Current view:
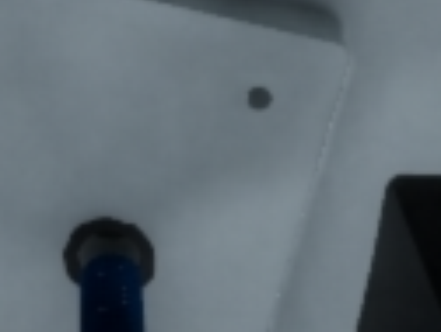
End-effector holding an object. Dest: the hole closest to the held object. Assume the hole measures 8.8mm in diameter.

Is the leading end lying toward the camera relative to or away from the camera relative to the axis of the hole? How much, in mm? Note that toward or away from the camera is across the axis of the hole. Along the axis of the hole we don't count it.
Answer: Toward, 2.0 mm
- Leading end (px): (110, 277)
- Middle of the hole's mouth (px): (109, 258)
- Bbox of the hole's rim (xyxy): [77, 231, 140, 286]
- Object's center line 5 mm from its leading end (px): (111, 303)
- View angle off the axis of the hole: 38 deg
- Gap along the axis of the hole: 6.3 mm
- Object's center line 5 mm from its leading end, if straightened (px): (110, 304)
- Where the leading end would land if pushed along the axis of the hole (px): (111, 246)
